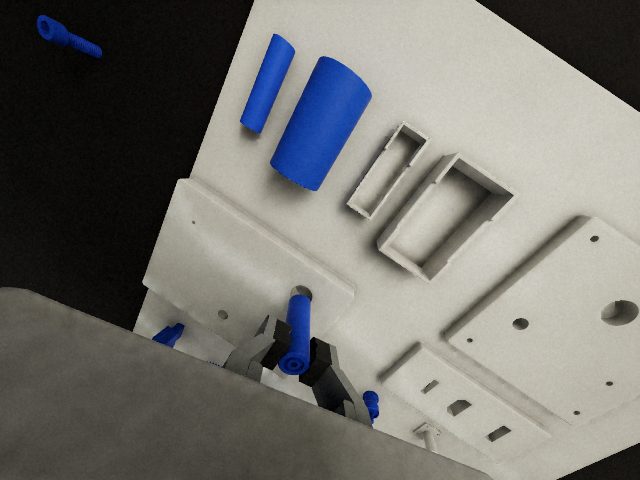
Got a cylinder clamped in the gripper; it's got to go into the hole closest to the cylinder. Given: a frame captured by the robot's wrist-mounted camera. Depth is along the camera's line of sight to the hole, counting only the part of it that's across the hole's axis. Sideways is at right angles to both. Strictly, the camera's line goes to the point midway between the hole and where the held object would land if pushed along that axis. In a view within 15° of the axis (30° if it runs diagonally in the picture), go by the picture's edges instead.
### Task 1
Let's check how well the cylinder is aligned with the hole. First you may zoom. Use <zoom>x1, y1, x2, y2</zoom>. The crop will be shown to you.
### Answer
<zoom>230, 270, 360, 400</zoom>
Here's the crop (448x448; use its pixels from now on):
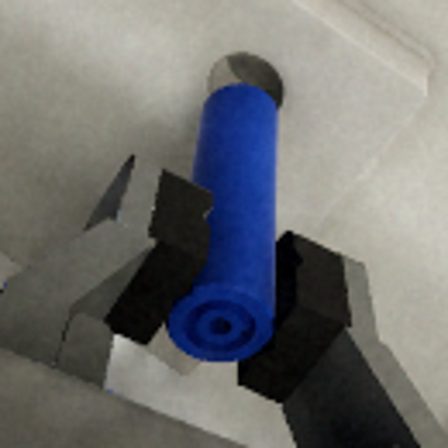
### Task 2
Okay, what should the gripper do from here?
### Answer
Tilt the cylinder's rear end 13° left, pivoting on its leading end. Shift the cylinder 1.5 mm left and 3.0 mm to the near side. Then slide it straight in.
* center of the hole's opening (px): [245, 88]
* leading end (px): [239, 114]
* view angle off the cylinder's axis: 38°
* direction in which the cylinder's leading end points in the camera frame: [-0.03, -0.36, 0.93]
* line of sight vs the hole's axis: 35°
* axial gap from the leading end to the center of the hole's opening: 4.8 mm
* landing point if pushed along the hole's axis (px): [246, 102]
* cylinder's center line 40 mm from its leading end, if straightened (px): [169, 255]
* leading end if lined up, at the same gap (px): [239, 100]
